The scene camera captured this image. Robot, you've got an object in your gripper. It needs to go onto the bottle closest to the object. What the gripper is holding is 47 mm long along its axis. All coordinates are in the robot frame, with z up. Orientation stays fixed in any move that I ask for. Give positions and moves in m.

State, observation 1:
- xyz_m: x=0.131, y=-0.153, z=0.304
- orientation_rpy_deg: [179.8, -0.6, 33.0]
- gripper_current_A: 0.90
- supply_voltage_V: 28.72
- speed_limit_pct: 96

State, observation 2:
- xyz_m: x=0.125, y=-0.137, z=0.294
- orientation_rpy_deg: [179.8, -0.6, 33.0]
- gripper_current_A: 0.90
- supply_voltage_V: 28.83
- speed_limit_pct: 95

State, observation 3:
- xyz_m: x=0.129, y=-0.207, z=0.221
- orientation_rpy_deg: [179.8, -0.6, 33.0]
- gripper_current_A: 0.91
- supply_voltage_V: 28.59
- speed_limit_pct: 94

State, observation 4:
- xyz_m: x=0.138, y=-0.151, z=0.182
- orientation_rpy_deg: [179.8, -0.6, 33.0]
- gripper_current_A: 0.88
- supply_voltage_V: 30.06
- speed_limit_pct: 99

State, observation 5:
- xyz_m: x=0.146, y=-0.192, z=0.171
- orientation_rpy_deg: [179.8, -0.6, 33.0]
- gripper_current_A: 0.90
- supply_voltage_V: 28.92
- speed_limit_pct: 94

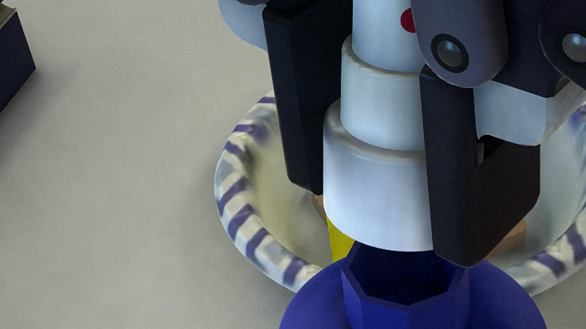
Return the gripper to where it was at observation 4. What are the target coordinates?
x=0.138, y=-0.151, z=0.182
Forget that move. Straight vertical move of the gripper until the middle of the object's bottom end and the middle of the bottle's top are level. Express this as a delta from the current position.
x=0.000, y=0.000, z=-0.013
